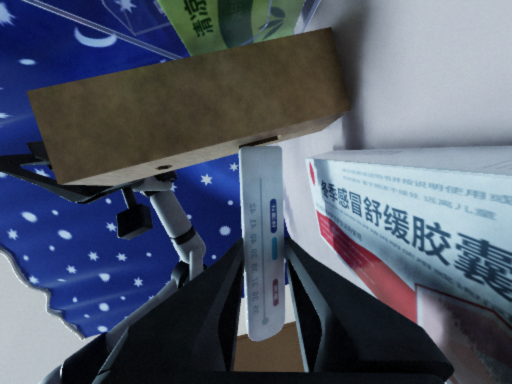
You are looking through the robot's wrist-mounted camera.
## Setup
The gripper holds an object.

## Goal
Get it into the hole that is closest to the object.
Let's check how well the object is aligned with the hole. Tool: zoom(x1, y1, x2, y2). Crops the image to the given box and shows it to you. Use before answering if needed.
zoom(190, 90, 430, 330)
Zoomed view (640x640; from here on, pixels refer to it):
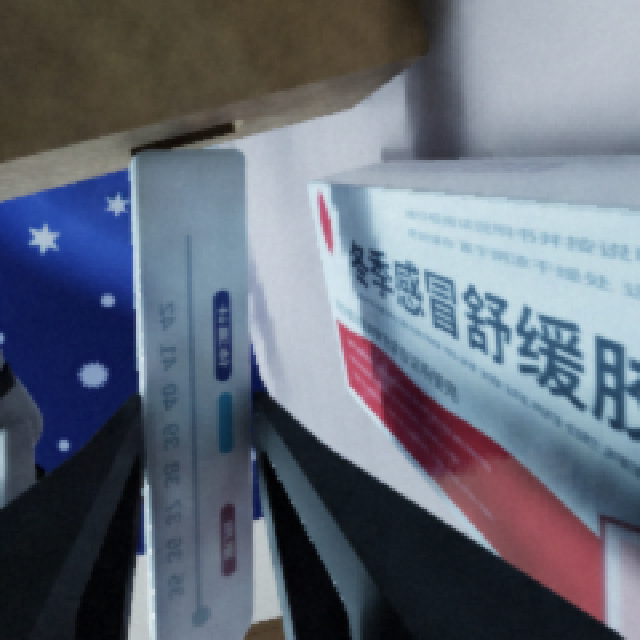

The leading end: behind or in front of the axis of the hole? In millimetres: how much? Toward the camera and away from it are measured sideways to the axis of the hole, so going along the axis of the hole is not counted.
Hard to tell from this view: probably between 9.0 mm in front and 3.0 mm behind. I'd look again from closer, or from another side.

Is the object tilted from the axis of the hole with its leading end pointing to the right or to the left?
Right

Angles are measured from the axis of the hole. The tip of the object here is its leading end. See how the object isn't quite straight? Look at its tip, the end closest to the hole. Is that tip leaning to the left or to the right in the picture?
Right

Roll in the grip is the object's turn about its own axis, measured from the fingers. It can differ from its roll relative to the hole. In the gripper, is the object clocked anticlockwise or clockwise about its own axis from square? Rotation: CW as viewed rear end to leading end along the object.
Clockwise

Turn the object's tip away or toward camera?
away

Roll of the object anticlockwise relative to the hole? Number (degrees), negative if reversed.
-11

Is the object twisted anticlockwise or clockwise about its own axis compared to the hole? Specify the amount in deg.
11 deg clockwise

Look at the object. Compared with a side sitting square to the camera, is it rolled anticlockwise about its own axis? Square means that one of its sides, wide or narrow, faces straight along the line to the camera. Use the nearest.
No
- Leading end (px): [187, 150]
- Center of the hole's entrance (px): [185, 140]
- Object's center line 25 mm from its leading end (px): [191, 249]
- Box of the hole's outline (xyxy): [130, 119, 242, 157]
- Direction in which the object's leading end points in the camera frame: [-0.04, -0.99, -0.11]
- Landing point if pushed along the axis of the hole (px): [184, 137]
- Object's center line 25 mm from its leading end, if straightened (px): [214, 245]
